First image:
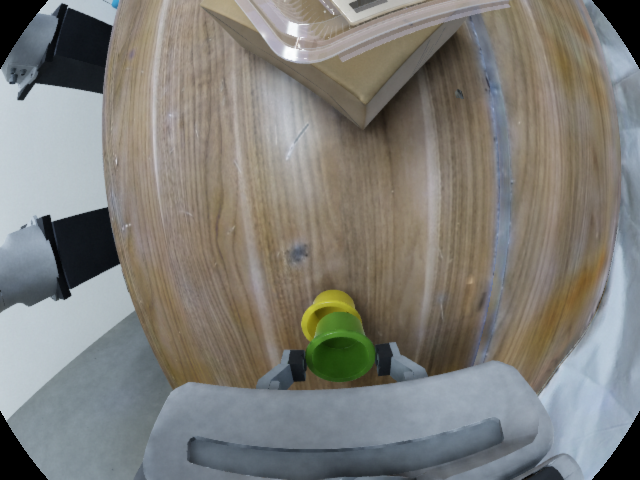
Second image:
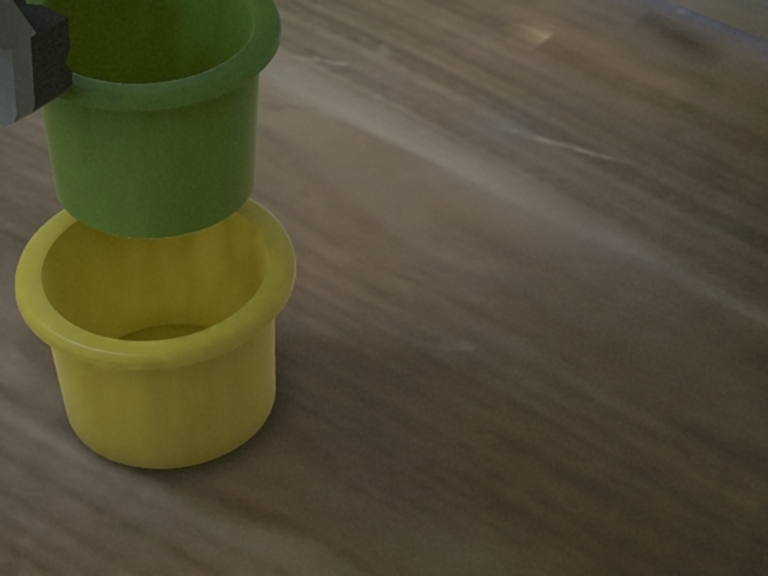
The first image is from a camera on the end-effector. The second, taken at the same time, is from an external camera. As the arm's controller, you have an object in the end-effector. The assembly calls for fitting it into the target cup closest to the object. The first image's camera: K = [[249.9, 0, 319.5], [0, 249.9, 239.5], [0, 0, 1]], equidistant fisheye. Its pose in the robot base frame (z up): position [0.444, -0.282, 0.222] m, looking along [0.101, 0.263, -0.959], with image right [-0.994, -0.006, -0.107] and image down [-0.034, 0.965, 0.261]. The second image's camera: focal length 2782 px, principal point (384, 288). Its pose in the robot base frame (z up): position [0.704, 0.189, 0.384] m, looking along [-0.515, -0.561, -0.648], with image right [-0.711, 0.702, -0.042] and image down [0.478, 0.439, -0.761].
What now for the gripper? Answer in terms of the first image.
Swing the object's tail end 3 deg left, pivoting on its leading end. Shift the object 7.2 mm left and 6.6 mm farther from the camera. Then slide it straight in.
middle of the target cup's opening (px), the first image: (331, 327)
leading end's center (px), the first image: (339, 331)
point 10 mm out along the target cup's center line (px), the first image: (330, 334)
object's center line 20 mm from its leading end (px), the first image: (340, 345)
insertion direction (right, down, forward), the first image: [0.11, -0.26, 0.96]
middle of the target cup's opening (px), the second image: (154, 263)
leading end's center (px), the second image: (155, 180)
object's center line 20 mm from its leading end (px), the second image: (149, 95)
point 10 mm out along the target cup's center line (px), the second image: (149, 224)
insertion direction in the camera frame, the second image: [0.04, 0.76, 0.65]
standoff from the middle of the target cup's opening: 13.0 mm
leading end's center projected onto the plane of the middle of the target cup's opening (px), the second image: (161, 232)
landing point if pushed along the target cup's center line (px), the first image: (340, 322)

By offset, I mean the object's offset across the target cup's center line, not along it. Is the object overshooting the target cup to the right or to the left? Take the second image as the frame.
right

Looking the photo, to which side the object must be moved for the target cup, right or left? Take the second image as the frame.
Left
